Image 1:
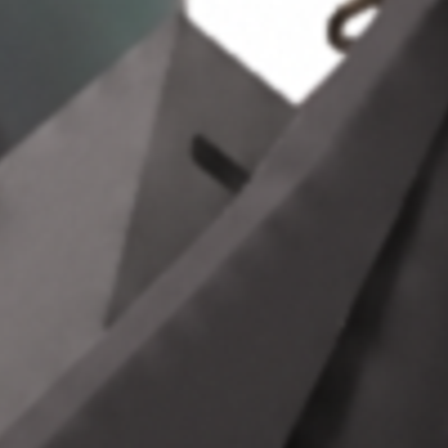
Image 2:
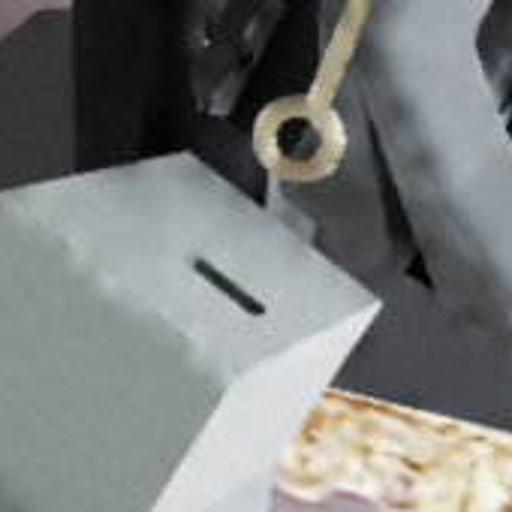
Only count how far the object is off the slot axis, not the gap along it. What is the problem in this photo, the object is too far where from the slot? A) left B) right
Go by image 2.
A
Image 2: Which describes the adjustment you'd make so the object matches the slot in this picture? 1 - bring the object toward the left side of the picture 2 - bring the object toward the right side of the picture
2
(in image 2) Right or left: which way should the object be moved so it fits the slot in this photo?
right
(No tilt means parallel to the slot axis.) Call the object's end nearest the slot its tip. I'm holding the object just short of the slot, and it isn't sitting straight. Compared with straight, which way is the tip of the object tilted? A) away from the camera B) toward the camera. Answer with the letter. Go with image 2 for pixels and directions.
A
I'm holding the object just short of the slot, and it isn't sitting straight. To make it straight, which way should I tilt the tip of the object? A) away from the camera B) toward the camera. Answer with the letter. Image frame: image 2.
B
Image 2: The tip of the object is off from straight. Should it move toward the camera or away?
toward
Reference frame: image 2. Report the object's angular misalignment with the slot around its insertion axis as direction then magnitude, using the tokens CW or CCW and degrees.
CCW 23
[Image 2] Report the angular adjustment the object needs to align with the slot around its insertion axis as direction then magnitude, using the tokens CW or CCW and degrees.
CW 23
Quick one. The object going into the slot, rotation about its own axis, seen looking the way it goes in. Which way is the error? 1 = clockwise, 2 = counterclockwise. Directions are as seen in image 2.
2
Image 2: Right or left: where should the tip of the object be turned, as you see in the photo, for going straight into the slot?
left
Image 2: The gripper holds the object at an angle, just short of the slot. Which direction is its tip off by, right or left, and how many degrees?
Right, 6 degrees
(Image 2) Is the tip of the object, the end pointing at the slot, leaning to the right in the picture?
Yes
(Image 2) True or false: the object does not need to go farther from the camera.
False
